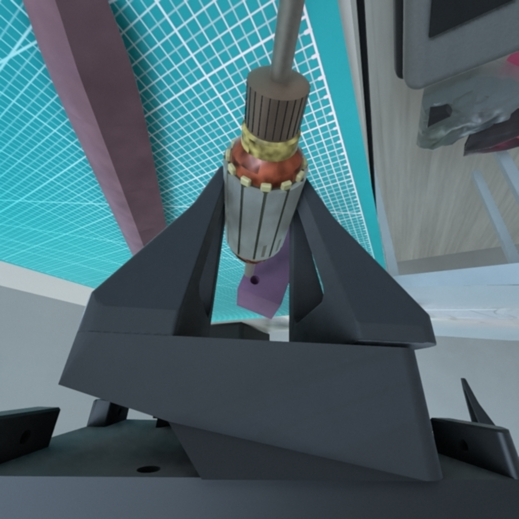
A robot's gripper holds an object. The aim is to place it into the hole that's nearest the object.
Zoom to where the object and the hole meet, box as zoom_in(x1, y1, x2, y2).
zoom_in(210, 220, 310, 320)
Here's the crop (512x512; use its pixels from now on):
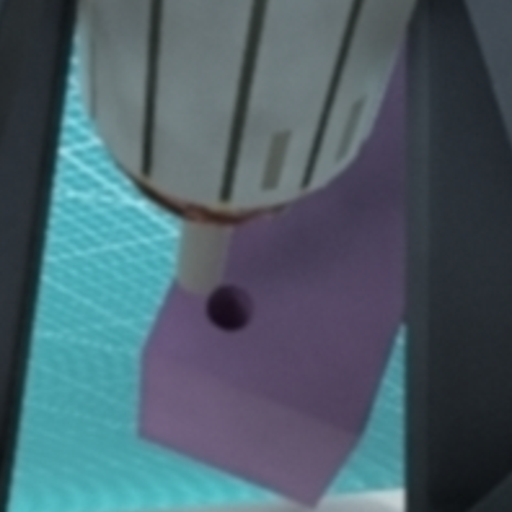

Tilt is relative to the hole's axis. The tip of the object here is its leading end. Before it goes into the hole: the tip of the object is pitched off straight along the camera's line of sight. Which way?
Toward the lens

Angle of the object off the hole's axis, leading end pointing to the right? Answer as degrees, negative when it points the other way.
0
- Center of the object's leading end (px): (198, 274)
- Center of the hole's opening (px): (229, 308)
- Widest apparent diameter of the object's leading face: 48 px
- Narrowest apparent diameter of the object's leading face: 43 px
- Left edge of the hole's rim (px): (205, 303)
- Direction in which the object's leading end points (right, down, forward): [-0.10, 0.47, 0.87]
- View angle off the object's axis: 25°
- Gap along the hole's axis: 11.9 mm
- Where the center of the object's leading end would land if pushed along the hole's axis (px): (193, 304)
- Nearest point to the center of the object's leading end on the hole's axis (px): (236, 278)
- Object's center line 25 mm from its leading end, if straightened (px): (209, 198)
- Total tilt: 4°
